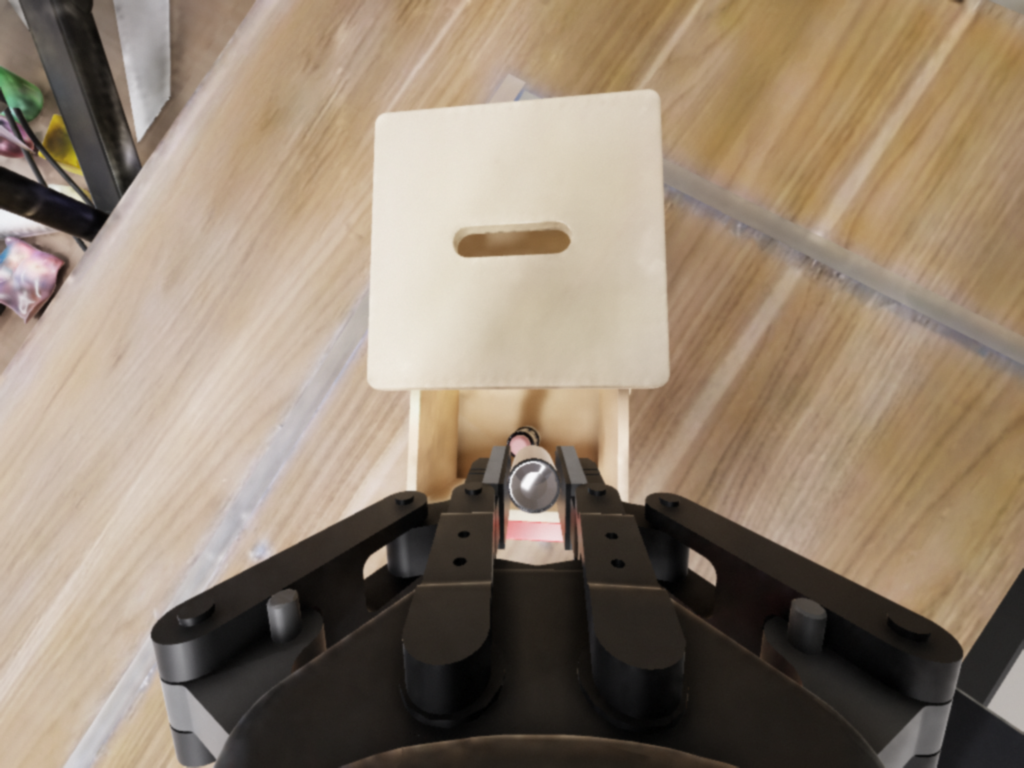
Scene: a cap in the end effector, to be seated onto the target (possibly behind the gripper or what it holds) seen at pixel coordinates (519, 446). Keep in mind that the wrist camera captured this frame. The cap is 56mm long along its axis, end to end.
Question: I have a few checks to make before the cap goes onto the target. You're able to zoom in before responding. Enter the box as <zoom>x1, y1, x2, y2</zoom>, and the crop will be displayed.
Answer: <zoom>480, 420, 580, 520</zoom>
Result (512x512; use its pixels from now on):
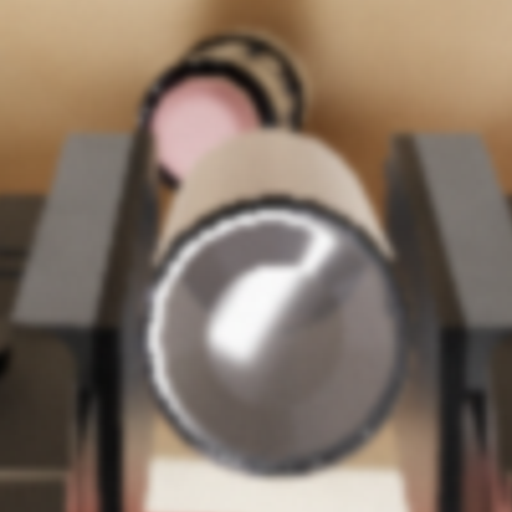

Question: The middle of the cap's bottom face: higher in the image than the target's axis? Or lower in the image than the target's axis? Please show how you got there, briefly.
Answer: Leading end at (270, 231), target at (201, 133)
Gap along the axis ≈ 31.1 mm
Pushed straight on, it lands at (288, 197)
Its miss has a component of 63.4 px toward the bottom of the picture
Scale that way ≈ 9.4 px/mm
Offset = 63.4 / 9.4 = 6.7 mm
Answer: Lower

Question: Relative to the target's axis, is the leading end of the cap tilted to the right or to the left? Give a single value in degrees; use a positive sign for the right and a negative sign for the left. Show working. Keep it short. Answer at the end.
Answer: Leading end at (270, 231)
50 mm back along its center line: (275, 323)
If it were straight, that would be at (225, 316)
The difference has a component of 50.0 px to the right
At about 14.73 px/mm, that's 50.0 / 14.73 = 3.4 mm
Its back end leans asin(3.4 / 50) = 4° that way, so its leading end points to the left
Answer: -4

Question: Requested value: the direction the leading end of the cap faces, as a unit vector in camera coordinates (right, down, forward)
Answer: [0.05, 0.08, 1.00]
